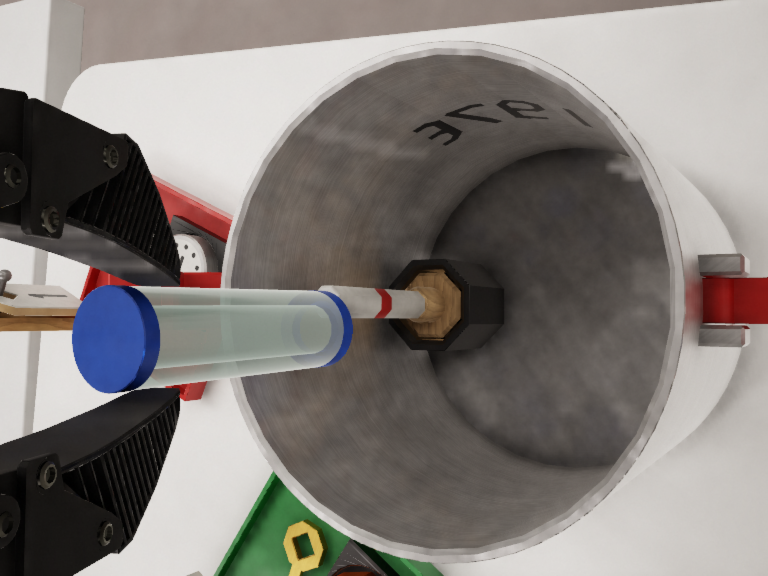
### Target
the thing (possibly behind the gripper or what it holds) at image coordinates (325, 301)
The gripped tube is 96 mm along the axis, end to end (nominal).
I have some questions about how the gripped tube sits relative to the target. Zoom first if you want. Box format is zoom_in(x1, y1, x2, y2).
zoom_in(250, 260, 380, 390)
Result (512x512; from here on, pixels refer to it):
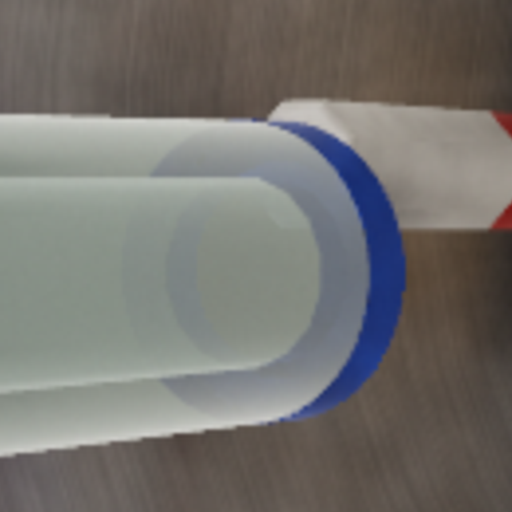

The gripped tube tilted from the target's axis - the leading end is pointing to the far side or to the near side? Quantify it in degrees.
1° to the far side

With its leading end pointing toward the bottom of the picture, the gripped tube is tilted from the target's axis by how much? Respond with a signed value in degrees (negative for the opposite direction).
-1

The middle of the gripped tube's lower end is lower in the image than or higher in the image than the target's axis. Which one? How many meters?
0.010 m lower

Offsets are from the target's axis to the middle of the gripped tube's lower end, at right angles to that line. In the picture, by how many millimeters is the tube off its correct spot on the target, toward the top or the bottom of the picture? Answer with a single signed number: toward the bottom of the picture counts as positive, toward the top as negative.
+10 mm
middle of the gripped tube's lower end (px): [280, 270]
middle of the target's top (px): [297, 164]
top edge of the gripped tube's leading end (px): [280, 120]
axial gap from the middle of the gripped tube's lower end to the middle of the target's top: 0.001 m
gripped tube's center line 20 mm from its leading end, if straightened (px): [146, 272]
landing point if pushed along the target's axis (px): [287, 270]
